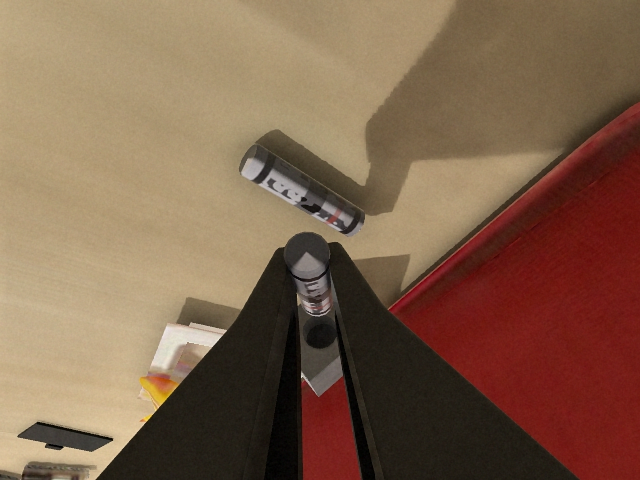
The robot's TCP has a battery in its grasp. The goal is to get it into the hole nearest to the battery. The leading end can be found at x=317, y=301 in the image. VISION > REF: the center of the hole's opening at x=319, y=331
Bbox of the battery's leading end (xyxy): [301, 285, 333, 317]
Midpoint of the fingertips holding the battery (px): x=310, y=262
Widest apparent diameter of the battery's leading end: 32 px
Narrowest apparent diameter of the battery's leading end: 31 px
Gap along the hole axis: 22.1 mm
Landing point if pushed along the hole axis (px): x=323, y=323
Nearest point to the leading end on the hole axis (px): x=312, y=310
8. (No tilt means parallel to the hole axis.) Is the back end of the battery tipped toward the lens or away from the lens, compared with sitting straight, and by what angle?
Toward the lens, 7.1°
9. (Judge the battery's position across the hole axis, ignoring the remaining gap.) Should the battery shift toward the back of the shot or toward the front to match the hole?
Toward the front
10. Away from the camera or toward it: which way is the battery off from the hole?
away
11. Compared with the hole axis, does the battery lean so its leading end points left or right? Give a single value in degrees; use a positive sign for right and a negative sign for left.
-0.7
